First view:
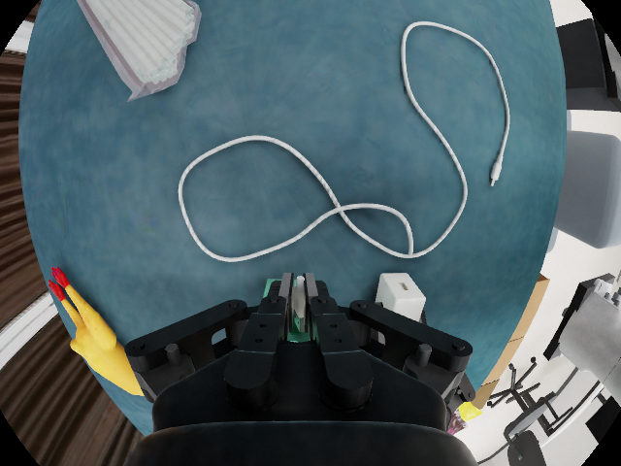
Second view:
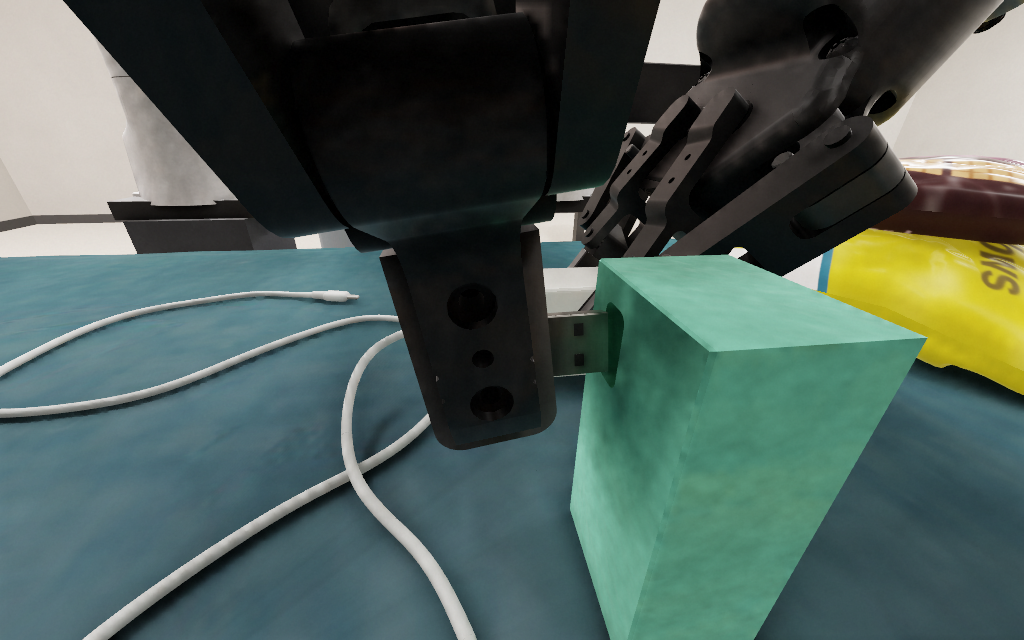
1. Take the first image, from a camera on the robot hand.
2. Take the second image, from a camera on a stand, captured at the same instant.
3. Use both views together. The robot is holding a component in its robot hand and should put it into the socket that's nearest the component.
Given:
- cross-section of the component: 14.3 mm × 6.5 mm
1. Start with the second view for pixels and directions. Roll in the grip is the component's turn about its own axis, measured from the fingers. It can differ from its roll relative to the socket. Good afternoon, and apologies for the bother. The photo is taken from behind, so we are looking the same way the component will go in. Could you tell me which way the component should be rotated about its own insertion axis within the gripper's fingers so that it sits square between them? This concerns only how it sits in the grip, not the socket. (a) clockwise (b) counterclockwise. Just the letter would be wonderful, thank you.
a
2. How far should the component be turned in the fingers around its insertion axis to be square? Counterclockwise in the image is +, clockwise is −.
-17°
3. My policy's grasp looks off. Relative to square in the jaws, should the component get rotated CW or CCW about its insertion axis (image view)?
CW
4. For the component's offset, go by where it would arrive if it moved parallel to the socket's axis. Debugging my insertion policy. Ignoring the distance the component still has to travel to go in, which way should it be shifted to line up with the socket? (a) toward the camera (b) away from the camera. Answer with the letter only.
a
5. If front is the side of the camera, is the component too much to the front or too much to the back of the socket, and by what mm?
Too much to the back, 3 mm.
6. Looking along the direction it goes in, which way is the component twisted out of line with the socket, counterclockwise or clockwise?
It's twisted 17° counterclockwise out of line.
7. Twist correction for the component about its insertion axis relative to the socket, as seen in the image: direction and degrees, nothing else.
clockwise 17°
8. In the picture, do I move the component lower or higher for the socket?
Move it lower in the picture.
